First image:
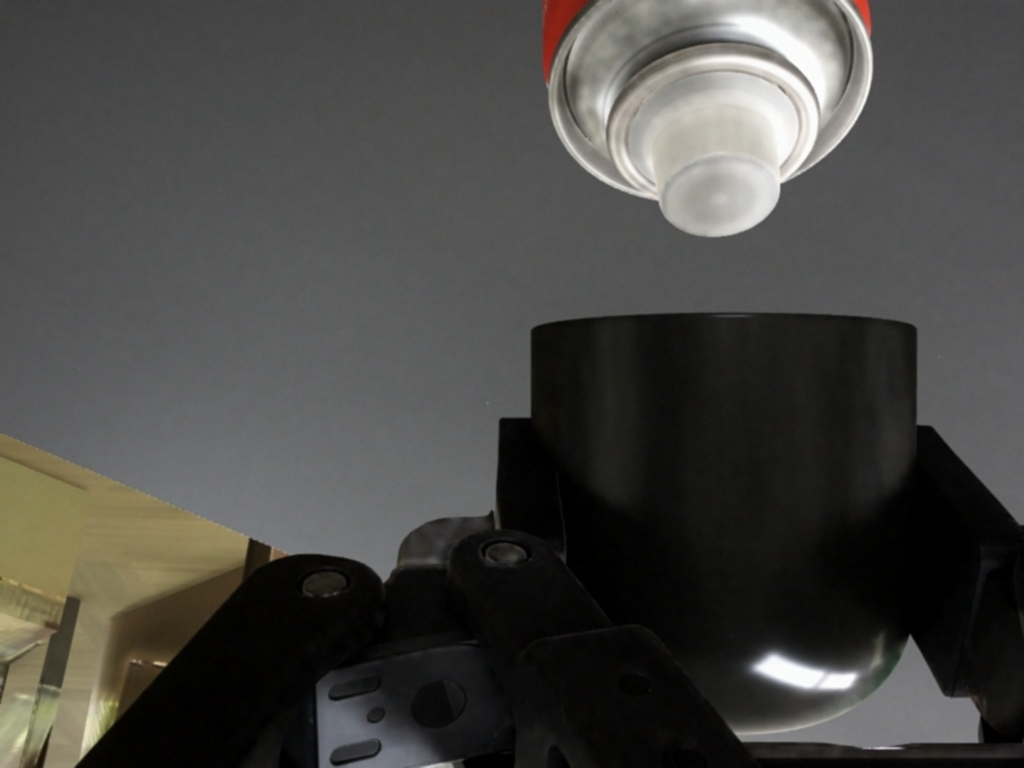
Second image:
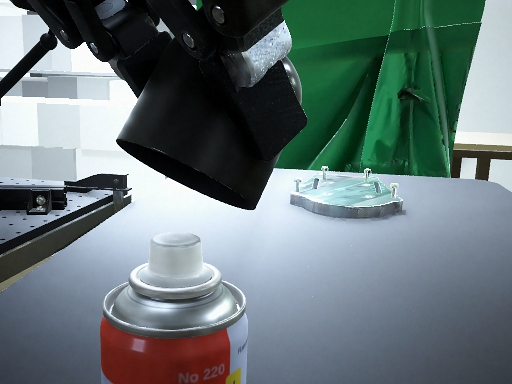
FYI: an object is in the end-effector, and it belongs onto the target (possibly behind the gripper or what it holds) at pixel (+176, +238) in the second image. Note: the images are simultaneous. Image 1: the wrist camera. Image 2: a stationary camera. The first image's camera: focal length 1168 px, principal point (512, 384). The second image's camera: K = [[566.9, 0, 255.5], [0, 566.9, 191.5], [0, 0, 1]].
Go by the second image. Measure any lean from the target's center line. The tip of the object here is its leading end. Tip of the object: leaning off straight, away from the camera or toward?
Toward
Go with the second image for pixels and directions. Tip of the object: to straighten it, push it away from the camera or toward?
Away
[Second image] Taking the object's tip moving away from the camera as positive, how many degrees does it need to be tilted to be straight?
19°
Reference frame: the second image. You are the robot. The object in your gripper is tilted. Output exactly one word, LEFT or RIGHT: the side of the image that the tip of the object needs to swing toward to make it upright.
RIGHT
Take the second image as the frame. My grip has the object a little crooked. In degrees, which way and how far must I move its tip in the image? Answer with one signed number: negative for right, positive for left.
-26°
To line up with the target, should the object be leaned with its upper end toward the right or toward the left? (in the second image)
Its upper end should be leaned toward the left.
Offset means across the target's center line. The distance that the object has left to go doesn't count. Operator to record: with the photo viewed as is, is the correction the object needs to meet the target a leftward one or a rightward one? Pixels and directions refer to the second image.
Leftward
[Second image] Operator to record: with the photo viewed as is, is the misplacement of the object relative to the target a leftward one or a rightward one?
Rightward
